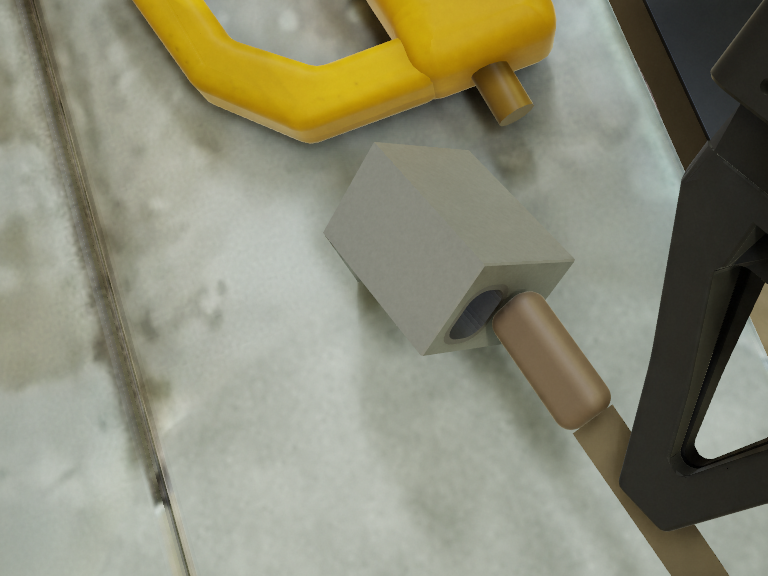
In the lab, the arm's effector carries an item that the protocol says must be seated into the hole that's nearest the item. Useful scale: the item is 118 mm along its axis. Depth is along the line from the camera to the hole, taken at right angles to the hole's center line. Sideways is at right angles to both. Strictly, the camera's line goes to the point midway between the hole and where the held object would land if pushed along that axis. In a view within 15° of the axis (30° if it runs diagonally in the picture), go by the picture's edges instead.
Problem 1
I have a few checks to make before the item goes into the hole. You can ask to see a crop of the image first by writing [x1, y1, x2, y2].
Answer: [390, 266, 700, 576]
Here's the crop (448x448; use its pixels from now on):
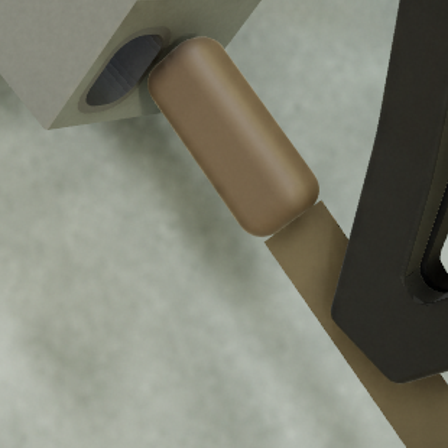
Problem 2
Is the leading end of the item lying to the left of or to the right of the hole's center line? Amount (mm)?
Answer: Right, 8 mm
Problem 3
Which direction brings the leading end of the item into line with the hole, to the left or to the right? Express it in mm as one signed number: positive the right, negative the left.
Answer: -8
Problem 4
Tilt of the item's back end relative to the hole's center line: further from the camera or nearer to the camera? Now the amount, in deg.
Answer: Further, 11 degrees
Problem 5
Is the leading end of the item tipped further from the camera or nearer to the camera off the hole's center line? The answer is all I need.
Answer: Nearer
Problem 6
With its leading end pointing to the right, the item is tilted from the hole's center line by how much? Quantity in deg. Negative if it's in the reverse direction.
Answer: 6
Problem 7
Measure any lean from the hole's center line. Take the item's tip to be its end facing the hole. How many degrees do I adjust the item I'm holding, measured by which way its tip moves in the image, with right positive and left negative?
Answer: -6°
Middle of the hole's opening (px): [124, 70]
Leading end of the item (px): [173, 52]
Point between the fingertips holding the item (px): [371, 344]
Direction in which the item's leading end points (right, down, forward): [-0.52, -0.80, 0.30]
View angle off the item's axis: 77 degrees
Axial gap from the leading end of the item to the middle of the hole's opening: 2 mm
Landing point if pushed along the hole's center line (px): [166, 45]
